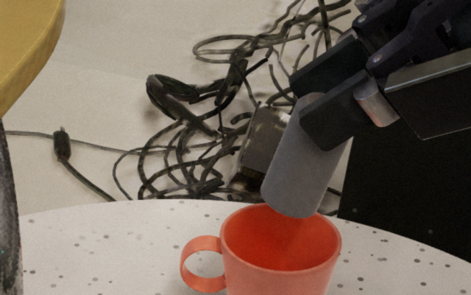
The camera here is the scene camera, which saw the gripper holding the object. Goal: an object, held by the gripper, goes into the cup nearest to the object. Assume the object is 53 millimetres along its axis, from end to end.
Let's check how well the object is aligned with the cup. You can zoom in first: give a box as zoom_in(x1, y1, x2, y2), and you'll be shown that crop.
zoom_in(170, 65, 400, 295)
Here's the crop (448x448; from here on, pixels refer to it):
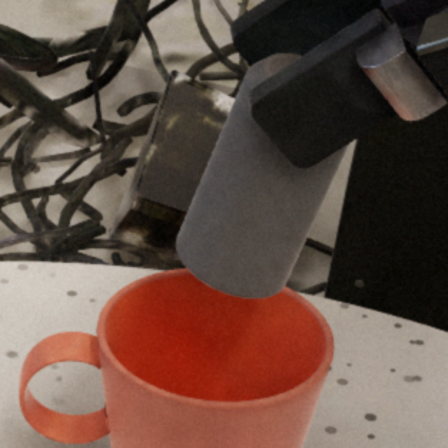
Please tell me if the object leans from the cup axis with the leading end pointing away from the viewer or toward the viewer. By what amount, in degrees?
2 deg toward
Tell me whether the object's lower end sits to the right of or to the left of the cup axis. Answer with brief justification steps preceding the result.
Leading end at (228, 267), cup at (215, 333)
Gap along the axis ≈ 20.4 mm
Pushed straight in, it lands at (221, 338)
Its miss has a component of 5.7 px to the right
Scale that way ≈ 4.17 px/mm
Offset = 5.7 / 4.17 = 1.4 mm
So: right
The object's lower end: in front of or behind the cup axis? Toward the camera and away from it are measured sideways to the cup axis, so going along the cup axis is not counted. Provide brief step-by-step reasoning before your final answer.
Leading end at (228, 267), cup at (215, 333)
Gap along the axis ≈ 20.4 mm
Pushed straight in, it lands at (221, 338)
Its miss has a component of 4.4 px toward the viewer
Scale that way ≈ 2.4 px/mm
Offset = 4.4 / 2.4 = 1.8 mm
So: in front
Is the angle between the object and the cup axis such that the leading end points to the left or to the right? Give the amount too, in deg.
15 deg left
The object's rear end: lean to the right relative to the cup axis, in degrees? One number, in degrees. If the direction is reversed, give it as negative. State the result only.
15
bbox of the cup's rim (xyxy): [104, 271, 326, 400]
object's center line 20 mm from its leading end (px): (258, 199)
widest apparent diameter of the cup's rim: 223 px
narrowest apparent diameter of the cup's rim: 128 px
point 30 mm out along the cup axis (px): (226, 228)
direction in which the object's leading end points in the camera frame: [-0.33, 0.81, 0.48]
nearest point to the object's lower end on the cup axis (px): (222, 262)
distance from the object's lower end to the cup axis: 2.3 mm
